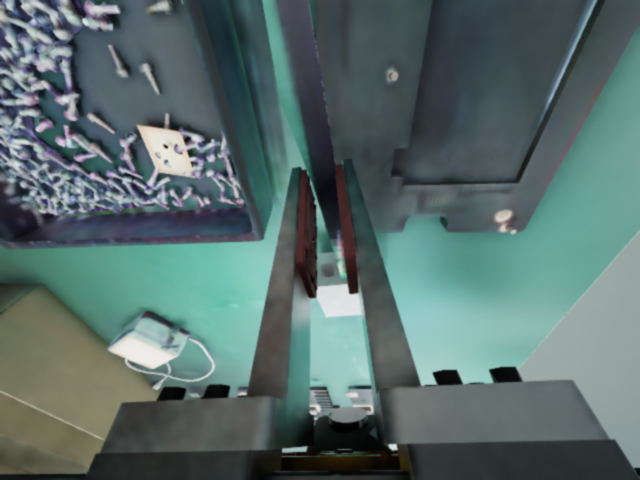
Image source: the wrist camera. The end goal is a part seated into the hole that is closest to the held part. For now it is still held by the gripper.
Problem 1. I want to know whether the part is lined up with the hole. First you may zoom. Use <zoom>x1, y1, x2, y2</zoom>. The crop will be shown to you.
<zoom>290, 210, 390, 310</zoom>
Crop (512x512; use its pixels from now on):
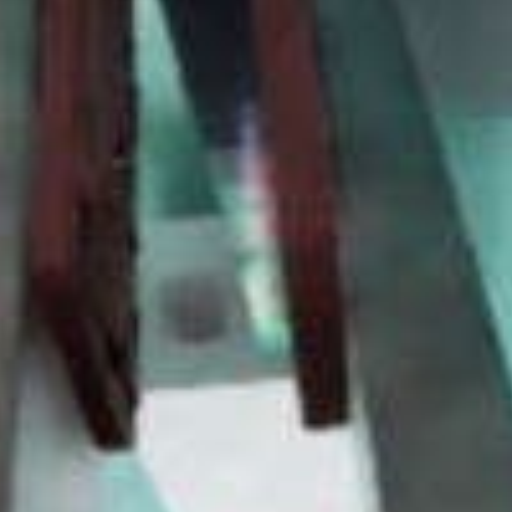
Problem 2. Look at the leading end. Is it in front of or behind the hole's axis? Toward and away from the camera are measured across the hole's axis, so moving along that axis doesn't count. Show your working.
Leading end at [274, 316], hole at [191, 307]
Gap along the axis ≈ 0.9 mm
Pushed straight in, it lands at [275, 320]
Its miss has a component of 33.3 px toward the viewer
Scale that way ≈ 7.35 px/mm
Offset = 33.3 / 7.35 = 4.5 mm
Answer: in front
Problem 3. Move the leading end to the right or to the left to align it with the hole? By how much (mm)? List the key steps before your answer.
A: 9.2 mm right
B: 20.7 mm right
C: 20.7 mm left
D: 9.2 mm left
Leading end at [274, 316], hole at [191, 307]
Gap along the axis ≈ 0.9 mm
Pushed straight in, it lands at [275, 320]
Its miss has a component of 77.5 px to the right
Scale that way ≈ 8.38 px/mm
Offset = 77.5 / 8.38 = 9.2 mm
Answer: D
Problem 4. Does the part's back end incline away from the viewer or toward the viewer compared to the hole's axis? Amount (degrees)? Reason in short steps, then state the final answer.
Leading end at [274, 316]
50 mm back along its center line: [216, 26]
If it were straight, that would be at [215, 31]
The difference has a component of 5.5 px away from the viewer
At about 8.64 px/mm, that's 5.5 / 8.64 = 0.6 mm
Its back end leans asin(0.6 / 50) = 1° that way, so its leading end points toward the viewer
Answer: away, 1 degree
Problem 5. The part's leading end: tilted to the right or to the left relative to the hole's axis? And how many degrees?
0 degrees
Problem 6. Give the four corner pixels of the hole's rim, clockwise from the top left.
[160, 276], [220, 270], [224, 340], [161, 346]
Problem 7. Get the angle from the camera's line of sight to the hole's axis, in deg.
31 degrees
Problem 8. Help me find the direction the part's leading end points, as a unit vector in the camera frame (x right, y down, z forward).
[0.18, 0.60, 0.78]
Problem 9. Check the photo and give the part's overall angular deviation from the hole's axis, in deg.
1 degree
